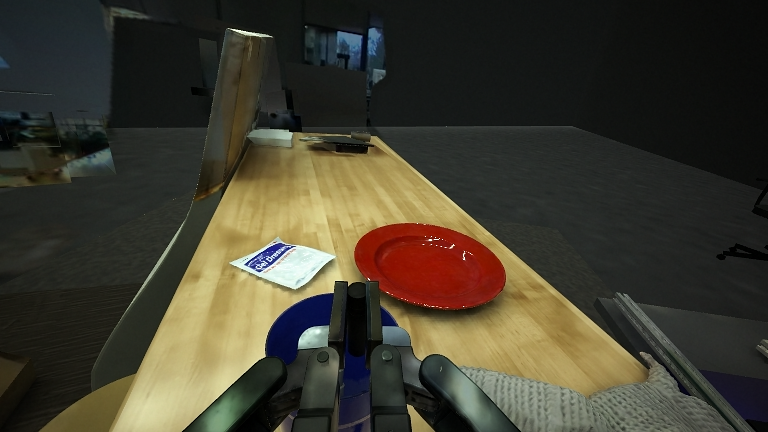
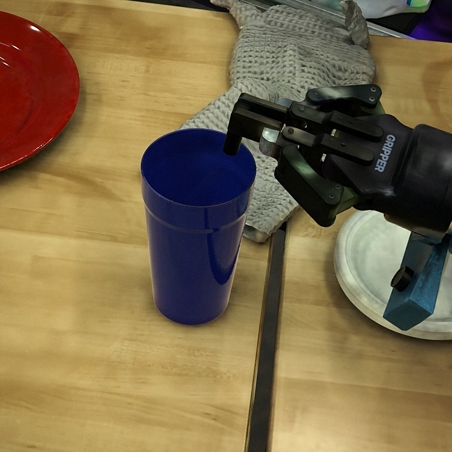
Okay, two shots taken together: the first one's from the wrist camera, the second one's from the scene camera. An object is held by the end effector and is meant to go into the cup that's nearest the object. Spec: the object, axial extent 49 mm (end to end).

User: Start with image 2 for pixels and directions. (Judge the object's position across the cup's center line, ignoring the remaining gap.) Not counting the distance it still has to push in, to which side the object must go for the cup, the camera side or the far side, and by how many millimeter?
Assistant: To the camera side, 7.2 mm.
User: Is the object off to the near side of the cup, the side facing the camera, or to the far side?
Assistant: far
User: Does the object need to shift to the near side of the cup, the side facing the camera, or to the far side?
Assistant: near
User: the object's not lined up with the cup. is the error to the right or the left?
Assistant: to the right
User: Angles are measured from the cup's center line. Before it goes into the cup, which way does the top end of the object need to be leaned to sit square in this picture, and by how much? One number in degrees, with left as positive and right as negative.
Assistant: 7°
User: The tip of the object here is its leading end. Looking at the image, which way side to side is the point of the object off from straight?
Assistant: Left
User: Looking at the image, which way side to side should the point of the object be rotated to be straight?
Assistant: Right
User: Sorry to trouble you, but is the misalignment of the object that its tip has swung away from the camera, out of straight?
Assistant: Yes
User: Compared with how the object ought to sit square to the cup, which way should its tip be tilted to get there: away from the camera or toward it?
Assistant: Toward it
